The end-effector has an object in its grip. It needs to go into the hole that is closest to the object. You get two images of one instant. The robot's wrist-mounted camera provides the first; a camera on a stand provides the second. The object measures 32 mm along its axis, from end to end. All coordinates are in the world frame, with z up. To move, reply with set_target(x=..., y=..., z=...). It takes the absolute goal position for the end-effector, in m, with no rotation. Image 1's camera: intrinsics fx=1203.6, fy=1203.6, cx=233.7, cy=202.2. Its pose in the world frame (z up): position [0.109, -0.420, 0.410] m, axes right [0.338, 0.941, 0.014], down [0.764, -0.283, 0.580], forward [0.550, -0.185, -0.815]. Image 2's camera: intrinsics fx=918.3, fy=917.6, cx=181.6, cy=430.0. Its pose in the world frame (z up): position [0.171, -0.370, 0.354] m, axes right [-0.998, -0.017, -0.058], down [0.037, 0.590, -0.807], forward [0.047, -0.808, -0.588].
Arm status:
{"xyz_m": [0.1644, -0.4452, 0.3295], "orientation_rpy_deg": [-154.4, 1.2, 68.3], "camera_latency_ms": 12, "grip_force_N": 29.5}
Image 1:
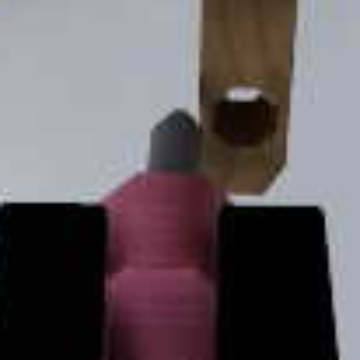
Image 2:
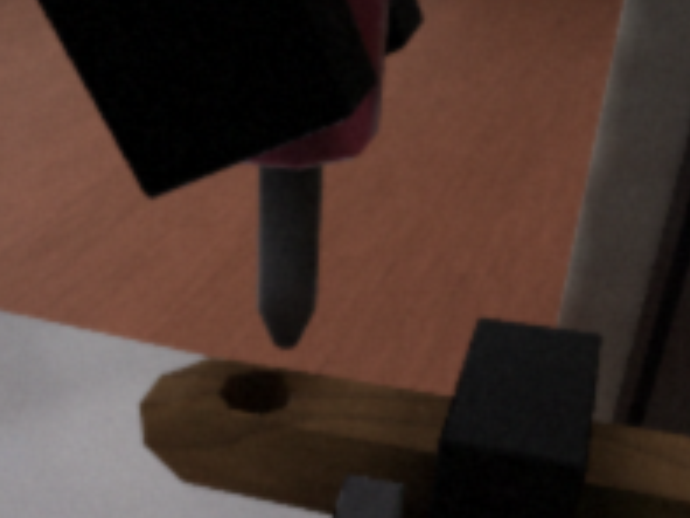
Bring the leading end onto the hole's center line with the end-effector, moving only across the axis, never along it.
set_target(x=0.1673, y=-0.4395, z=0.3295)
